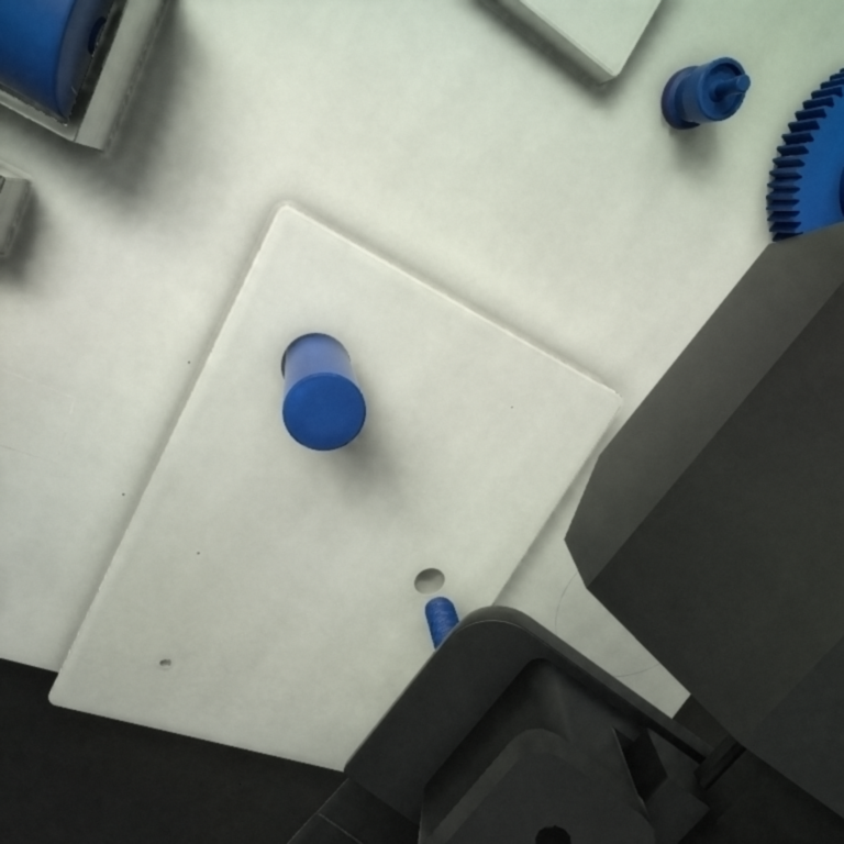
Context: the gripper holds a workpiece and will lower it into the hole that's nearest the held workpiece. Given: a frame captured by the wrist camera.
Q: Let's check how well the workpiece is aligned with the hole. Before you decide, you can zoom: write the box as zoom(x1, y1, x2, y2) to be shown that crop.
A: zoom(360, 540, 480, 660)
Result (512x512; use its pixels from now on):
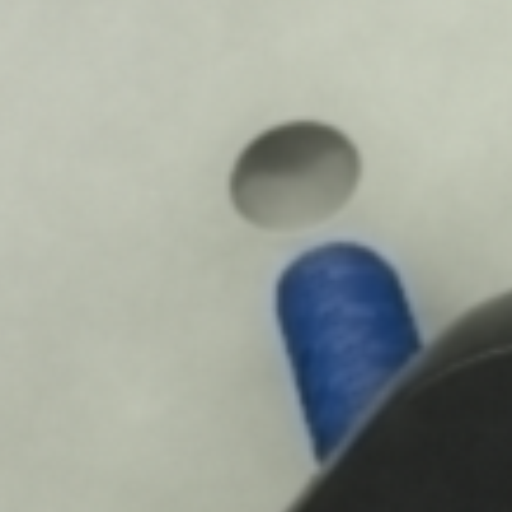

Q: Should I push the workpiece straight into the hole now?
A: Yes. It's lined up and straight, so slide it straight in.
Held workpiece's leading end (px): (336, 293)
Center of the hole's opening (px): (296, 179)
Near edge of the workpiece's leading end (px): (318, 243)
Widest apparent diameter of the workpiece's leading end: 127 px
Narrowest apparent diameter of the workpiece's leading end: 102 px
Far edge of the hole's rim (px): (314, 229)
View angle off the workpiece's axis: 38°
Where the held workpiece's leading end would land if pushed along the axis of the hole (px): (297, 185)
